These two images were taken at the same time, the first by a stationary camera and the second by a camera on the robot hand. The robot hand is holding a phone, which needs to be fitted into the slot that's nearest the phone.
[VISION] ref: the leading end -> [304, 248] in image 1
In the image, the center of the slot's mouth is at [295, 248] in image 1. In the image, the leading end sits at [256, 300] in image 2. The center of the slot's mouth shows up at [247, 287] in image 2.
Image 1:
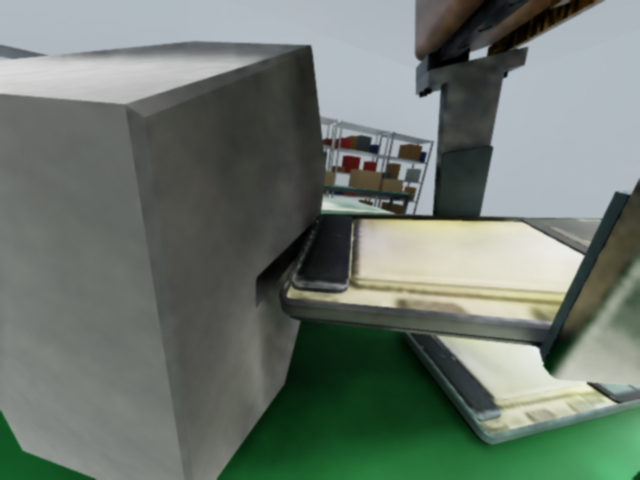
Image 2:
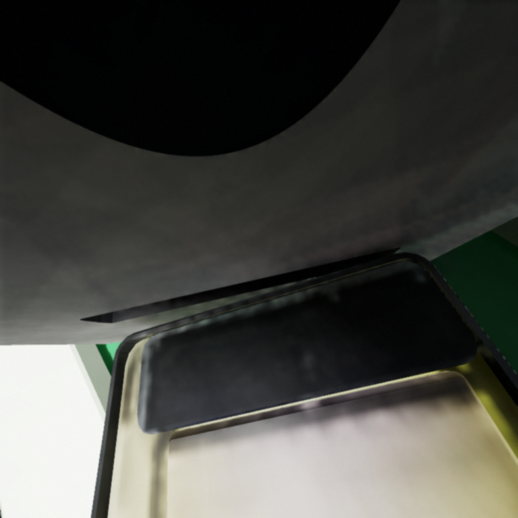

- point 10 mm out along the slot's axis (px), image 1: [316, 252]
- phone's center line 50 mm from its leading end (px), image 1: [415, 254]
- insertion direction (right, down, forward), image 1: [-0.98, -0.16, 0.13]
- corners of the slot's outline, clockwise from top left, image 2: [76, 319], [403, 246], [381, 262], [110, 323]
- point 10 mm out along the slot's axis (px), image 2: [254, 326]
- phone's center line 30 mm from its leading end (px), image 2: [290, 457]
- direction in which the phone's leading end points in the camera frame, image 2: [-0.21, -0.84, 0.50]
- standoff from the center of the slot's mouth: 4 mm
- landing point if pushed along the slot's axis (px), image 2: [253, 286]
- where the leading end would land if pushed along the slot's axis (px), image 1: [296, 247]
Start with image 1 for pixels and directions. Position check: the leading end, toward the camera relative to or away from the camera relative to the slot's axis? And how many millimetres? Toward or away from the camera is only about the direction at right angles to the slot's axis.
away, 2 mm
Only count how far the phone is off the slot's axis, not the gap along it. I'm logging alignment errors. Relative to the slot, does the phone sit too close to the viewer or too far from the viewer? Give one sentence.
It sits too far from the viewer.
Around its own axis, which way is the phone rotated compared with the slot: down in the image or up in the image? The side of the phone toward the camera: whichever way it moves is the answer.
down
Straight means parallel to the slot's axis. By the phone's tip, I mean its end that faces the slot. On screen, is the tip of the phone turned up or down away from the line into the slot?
down
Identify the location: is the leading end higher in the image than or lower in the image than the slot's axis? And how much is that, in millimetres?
higher, 1 mm
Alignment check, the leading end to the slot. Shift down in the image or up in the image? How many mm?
down, 1 mm
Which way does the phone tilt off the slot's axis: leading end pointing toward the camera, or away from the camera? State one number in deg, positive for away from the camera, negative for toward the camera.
3
